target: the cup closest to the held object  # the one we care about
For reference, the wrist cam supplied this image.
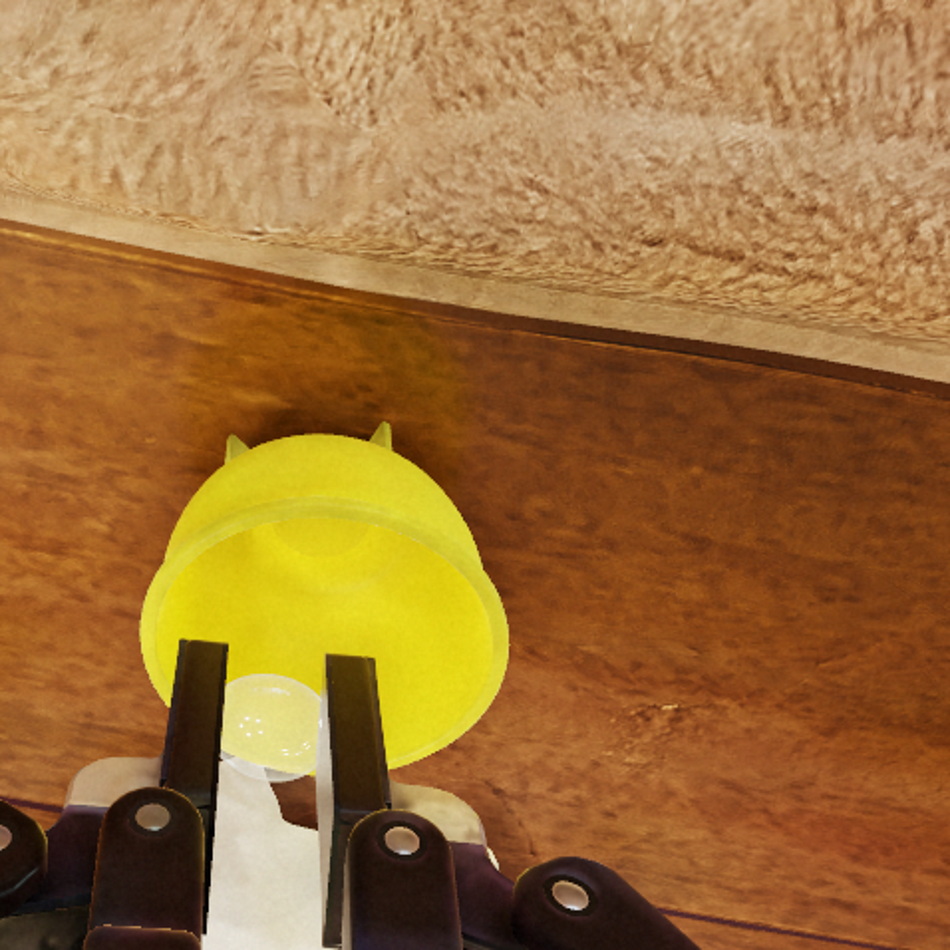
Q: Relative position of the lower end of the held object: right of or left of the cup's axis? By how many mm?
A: 8 mm left
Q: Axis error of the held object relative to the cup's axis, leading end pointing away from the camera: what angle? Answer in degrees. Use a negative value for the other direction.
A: 3
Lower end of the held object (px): (270, 713)
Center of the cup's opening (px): (322, 650)
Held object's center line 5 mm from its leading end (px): (269, 738)
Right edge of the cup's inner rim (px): (493, 659)
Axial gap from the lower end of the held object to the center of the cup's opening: 14 mm
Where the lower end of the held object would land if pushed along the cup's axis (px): (272, 647)
